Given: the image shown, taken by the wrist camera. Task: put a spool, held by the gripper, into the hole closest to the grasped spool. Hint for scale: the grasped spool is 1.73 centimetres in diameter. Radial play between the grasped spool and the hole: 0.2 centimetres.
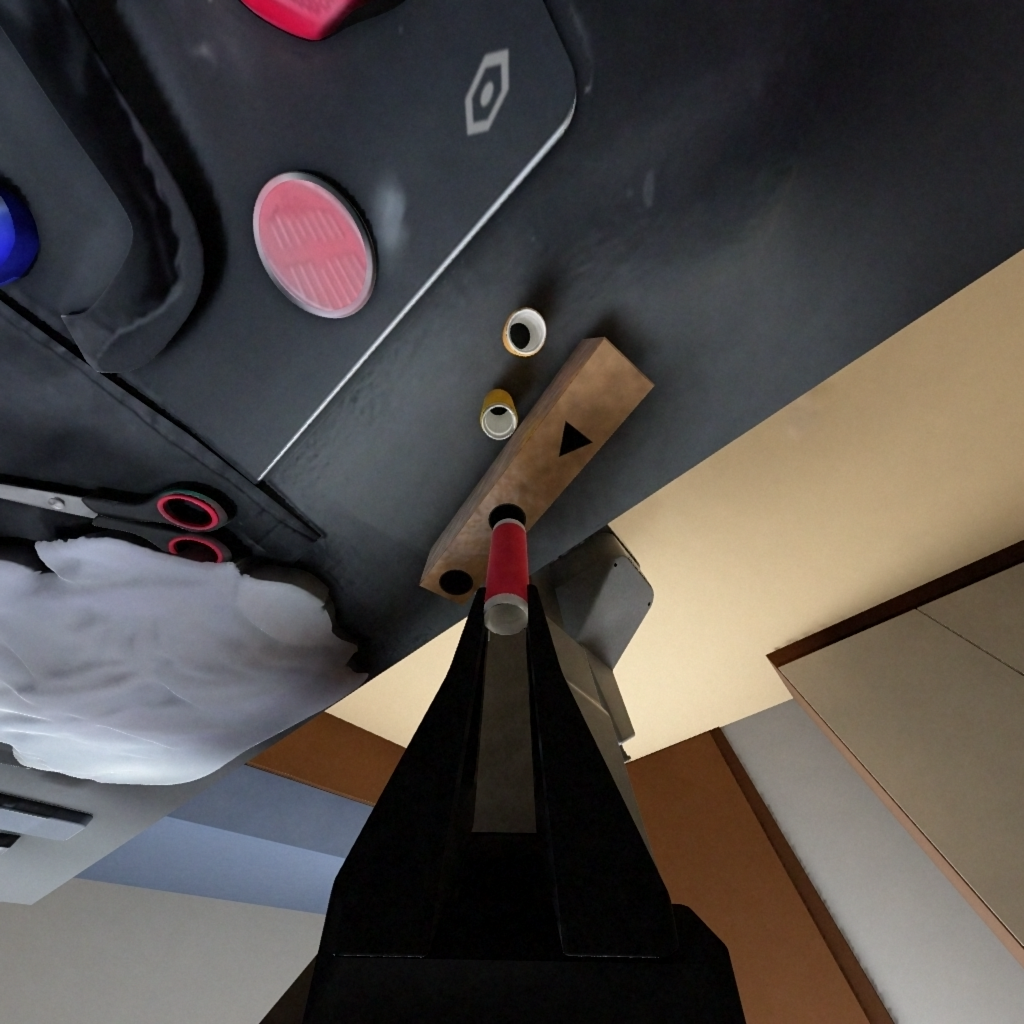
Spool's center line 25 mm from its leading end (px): (508, 562)
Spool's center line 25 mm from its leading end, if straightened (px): (511, 562)
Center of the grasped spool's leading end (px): (509, 532)
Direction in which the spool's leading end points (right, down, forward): [0.01, -0.48, 0.88]

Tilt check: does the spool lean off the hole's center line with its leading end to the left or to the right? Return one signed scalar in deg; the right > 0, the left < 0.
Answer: 3

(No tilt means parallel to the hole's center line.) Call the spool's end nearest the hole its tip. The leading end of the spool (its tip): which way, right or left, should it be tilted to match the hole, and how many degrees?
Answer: Left, 3°

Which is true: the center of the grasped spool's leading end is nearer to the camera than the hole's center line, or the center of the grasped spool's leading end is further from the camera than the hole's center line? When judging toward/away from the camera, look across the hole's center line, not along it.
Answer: Nearer

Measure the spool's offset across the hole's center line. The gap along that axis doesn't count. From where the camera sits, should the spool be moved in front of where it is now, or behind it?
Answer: behind
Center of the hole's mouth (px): (507, 520)
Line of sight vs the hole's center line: 30°
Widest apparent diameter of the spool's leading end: 32 px
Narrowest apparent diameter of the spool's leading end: 27 px
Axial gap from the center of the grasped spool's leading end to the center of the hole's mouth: 30 mm
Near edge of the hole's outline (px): (506, 504)
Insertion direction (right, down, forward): [-0.05, -0.48, 0.88]
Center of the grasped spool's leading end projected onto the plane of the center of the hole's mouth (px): (507, 505)
